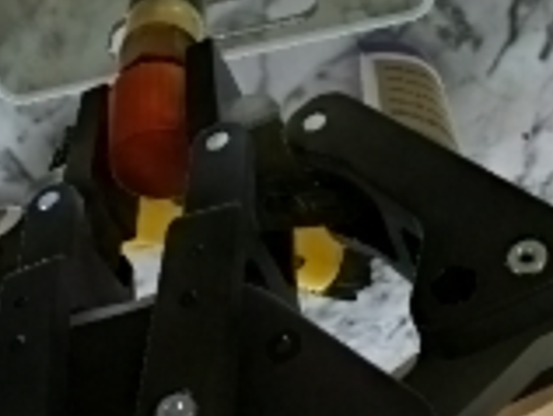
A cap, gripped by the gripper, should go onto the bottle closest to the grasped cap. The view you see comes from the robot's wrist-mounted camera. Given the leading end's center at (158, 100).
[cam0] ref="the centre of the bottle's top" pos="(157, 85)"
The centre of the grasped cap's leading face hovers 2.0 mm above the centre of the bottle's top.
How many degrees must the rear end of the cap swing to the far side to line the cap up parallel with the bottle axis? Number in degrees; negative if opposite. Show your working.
If it were straight, the cap would be seen about 37° from end-on
It's seen about 39° from end-on
Its rear end leans 39 - 37 = 2° to the far side, so its leading end points to the near side
=> -2
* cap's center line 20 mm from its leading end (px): (156, 158)
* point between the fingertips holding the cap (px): (165, 94)
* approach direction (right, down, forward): [0.08, -0.56, 0.83]
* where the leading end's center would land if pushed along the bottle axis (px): (158, 95)
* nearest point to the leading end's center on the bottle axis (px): (156, 90)
